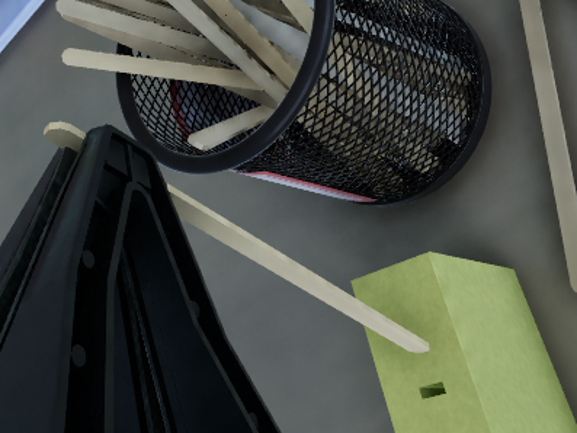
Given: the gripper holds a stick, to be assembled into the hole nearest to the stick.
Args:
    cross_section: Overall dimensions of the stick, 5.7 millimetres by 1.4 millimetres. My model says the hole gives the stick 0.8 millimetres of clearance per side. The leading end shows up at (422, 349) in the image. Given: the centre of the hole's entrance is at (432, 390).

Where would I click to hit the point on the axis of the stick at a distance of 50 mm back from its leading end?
(323, 290)
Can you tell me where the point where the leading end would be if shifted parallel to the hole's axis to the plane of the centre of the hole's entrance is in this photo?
(433, 350)
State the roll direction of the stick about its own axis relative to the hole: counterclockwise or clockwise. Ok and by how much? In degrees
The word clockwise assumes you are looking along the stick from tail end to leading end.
clockwise, 6°
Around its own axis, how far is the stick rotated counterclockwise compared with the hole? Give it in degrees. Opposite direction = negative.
-6
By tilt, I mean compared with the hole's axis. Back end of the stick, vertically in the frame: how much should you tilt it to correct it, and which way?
13°, down
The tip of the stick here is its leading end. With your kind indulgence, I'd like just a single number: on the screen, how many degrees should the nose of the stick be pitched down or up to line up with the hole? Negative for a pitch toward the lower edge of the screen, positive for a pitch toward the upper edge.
+13°
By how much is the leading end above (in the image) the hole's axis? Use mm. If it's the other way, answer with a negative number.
10.1
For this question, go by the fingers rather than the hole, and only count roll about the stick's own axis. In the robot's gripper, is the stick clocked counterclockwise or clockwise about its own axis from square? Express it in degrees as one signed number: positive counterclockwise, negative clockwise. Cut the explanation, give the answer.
-5
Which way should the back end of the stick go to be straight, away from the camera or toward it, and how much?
Away from the camera, 5 degrees.
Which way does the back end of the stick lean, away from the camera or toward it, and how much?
Toward the camera, 5 degrees.
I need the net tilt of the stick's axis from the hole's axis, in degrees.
14°
